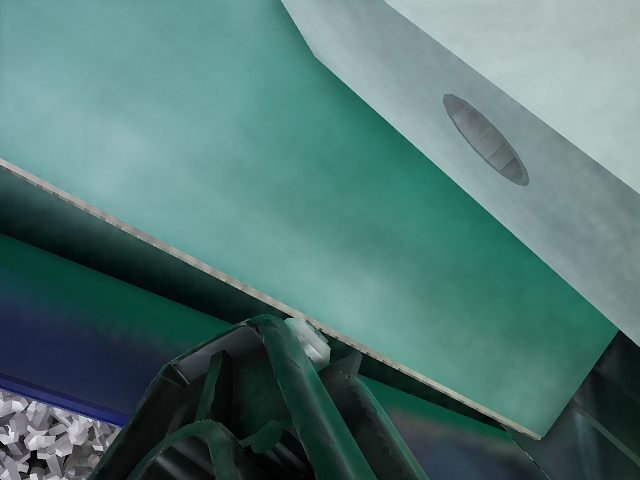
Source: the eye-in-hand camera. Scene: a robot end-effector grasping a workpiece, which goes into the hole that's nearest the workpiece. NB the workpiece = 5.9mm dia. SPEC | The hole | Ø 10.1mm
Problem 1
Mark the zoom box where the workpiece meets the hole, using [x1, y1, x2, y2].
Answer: [240, 10, 620, 390]
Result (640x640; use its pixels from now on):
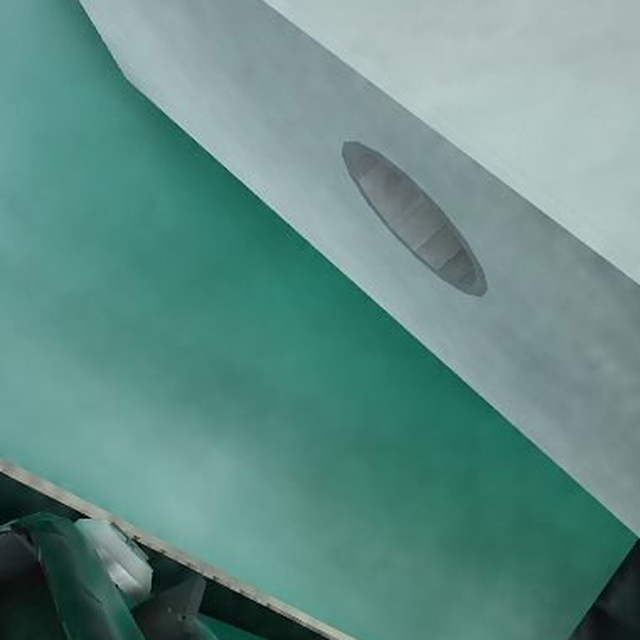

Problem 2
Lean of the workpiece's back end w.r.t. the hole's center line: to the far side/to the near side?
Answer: near side

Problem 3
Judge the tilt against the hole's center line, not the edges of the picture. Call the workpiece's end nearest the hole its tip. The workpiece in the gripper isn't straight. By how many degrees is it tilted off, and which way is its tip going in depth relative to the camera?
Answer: 4°, tip away from the camera

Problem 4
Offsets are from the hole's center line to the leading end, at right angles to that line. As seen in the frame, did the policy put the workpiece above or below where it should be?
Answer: Below

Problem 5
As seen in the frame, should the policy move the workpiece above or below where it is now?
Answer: Above

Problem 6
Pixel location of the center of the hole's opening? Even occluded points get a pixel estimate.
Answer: (412, 220)

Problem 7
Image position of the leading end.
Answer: (131, 539)

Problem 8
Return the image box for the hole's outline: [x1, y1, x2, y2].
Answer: [352, 153, 475, 286]

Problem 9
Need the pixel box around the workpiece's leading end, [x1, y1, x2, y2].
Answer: [95, 503, 166, 575]

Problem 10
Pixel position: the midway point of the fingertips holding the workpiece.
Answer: (48, 618)

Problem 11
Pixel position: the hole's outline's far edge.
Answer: (398, 235)

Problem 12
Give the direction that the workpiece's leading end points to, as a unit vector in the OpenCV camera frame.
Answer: [0.71, -0.70, 0.06]

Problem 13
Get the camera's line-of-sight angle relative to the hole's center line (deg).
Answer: 76°

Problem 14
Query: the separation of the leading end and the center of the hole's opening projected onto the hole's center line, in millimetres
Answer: 24.7 mm

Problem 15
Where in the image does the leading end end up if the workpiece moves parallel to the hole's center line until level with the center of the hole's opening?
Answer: (446, 256)

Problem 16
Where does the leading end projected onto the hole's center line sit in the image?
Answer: (98, 502)
